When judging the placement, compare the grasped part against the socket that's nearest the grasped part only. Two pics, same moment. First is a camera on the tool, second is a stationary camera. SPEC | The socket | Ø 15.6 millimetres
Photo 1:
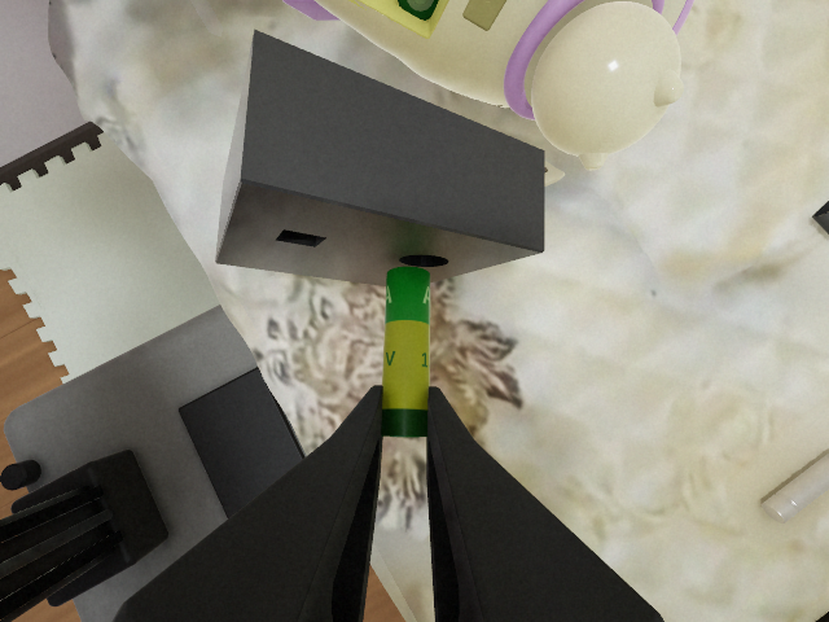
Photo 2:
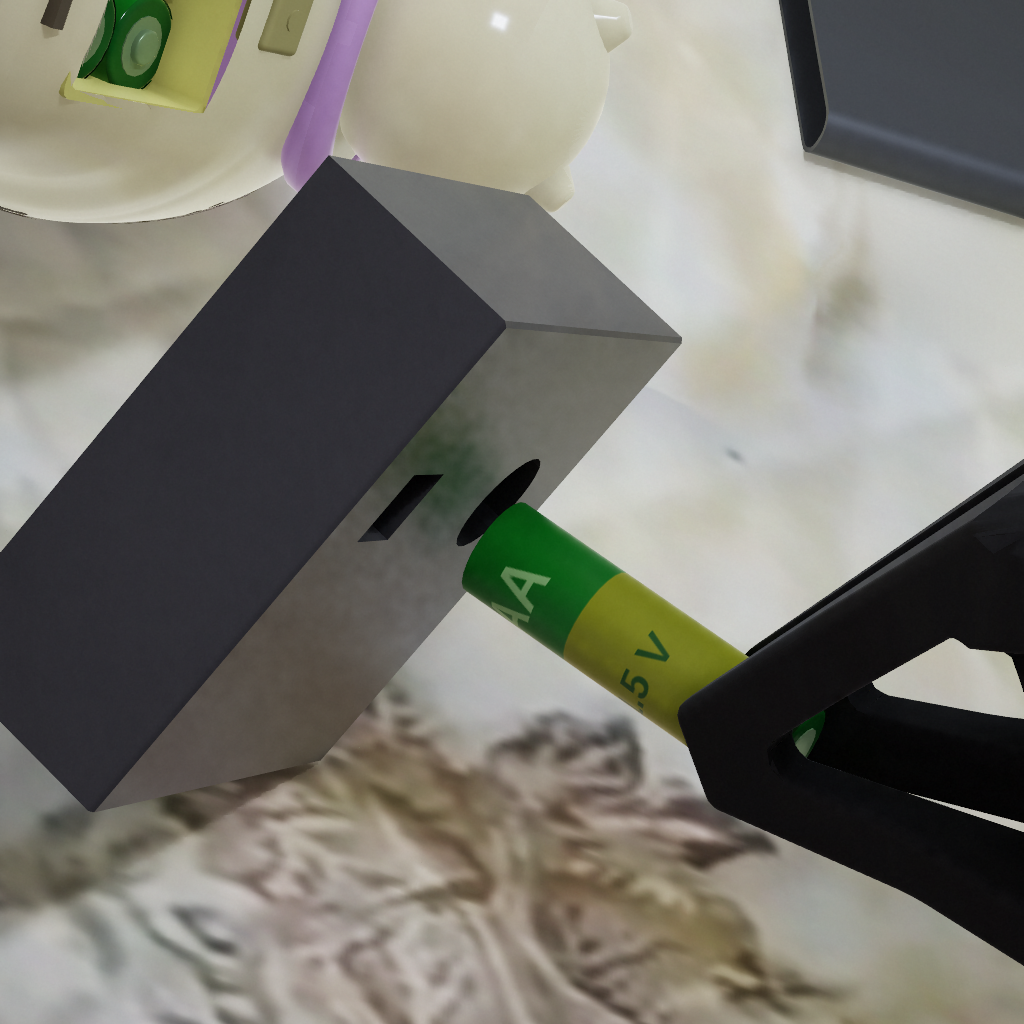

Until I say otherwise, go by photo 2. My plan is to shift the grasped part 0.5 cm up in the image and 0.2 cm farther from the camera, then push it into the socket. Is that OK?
No. Swing the grasped part's rear end 8° down in the image and 7° farther from the camera, pivoting on its leading end. Then make that move, and guide it straight in.
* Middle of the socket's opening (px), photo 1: (423, 261)
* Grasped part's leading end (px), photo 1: (408, 271)
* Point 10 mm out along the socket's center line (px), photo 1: (422, 292)
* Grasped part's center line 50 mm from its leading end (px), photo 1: (404, 435)
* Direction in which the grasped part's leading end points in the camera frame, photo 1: [0.02, -0.95, 0.30]
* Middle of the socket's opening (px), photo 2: (498, 502)
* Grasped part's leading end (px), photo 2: (487, 541)
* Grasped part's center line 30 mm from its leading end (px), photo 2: (667, 667)
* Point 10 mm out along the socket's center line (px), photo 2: (552, 554)
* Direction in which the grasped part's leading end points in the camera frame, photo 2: [-0.78, -0.54, 0.32]
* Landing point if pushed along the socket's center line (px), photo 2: (471, 526)
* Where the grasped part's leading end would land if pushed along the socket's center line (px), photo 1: (409, 262)
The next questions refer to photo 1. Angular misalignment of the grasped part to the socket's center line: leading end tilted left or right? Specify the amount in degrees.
Left, 1°
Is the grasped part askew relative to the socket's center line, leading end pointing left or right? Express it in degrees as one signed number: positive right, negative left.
-1
